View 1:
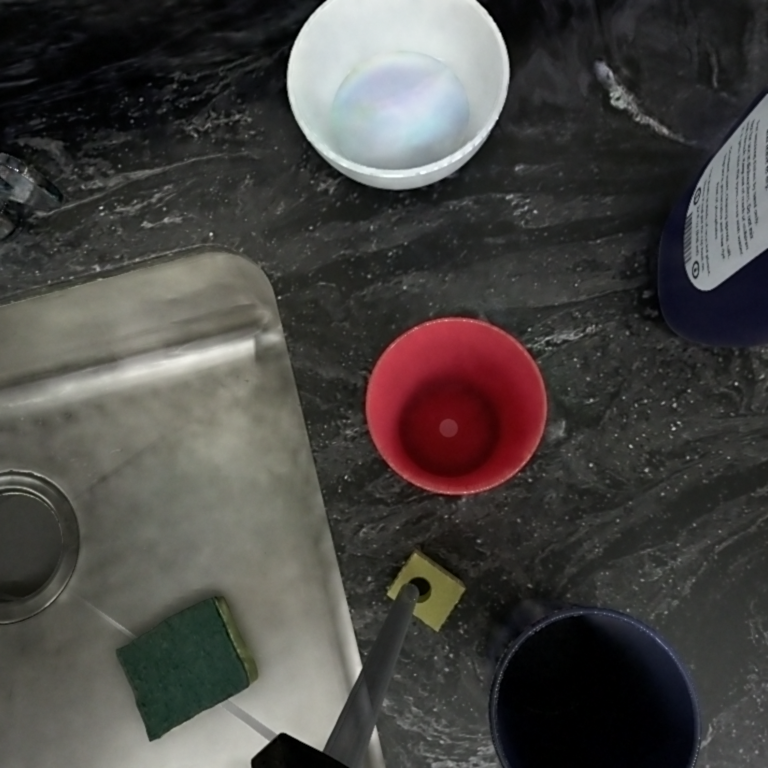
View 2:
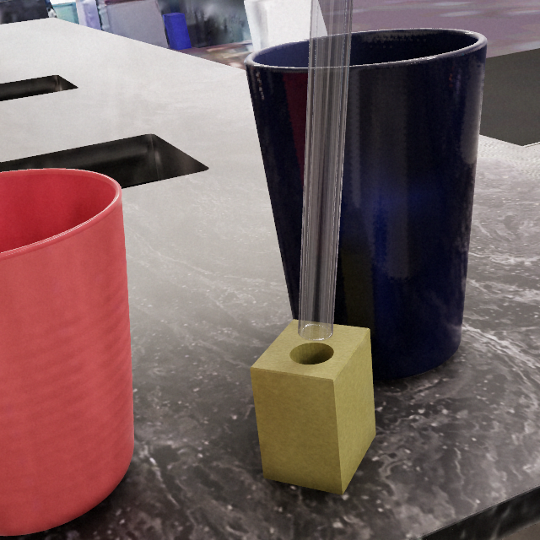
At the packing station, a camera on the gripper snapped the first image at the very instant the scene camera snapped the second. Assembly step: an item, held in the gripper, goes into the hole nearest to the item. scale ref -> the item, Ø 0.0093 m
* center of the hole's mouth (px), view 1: [418, 590]
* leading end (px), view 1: [408, 593]
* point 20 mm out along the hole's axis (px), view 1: [418, 594]
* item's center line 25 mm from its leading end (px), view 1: [403, 606]
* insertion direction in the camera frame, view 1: [0.06, 0.19, 0.98]
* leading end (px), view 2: [315, 332]
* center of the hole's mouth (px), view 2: [311, 353]
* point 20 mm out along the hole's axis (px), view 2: [305, 287]
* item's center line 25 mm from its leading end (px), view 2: [319, 246]
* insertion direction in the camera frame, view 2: [0.10, 0.91, 0.39]
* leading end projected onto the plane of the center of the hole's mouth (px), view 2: [317, 360]
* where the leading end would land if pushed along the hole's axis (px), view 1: [409, 591]
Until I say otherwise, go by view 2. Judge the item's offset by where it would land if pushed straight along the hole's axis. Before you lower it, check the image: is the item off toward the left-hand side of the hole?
No
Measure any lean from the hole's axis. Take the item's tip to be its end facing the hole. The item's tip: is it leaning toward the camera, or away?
away
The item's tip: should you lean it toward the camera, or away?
toward
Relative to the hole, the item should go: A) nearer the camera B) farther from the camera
B
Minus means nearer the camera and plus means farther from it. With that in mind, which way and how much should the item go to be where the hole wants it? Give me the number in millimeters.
+4.4 mm
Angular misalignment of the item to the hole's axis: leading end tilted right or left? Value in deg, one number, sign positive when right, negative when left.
-7
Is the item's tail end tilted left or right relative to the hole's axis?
right
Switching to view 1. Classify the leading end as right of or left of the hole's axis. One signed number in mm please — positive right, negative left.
-4.5
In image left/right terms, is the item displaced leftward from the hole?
Yes
